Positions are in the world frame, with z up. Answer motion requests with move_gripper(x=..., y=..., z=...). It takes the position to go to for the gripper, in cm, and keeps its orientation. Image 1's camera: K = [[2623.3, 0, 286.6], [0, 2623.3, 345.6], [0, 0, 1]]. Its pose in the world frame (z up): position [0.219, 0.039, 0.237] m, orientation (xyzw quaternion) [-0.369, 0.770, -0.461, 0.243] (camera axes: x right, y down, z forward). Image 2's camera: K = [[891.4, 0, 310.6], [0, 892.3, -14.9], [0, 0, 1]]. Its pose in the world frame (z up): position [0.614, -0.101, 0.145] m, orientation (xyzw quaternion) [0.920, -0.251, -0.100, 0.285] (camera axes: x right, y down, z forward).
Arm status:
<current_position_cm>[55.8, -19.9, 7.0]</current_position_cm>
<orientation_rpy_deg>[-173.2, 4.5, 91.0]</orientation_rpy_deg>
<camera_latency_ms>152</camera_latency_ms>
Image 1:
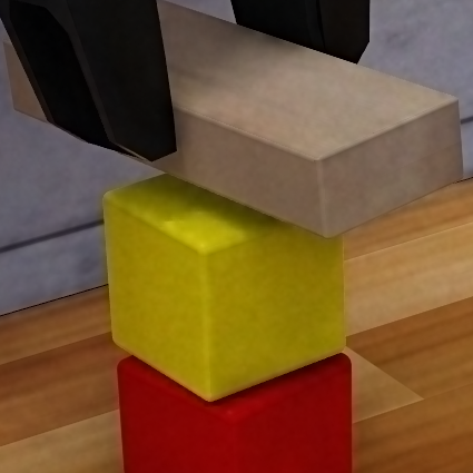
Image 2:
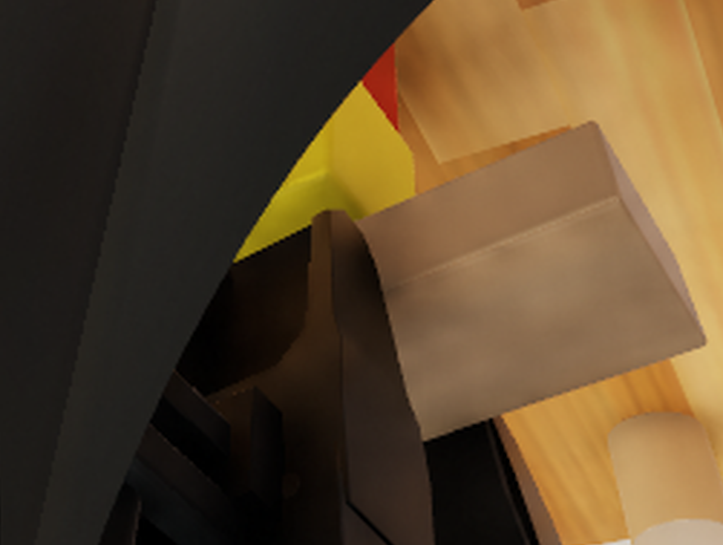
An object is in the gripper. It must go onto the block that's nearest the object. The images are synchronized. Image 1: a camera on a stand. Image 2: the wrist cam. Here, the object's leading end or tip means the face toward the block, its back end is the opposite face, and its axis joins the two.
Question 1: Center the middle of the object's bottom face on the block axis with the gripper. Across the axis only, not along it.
move_gripper(x=55.2, y=-19.3, z=7.0)
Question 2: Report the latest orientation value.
[-173.2, 4.5, 91.0]
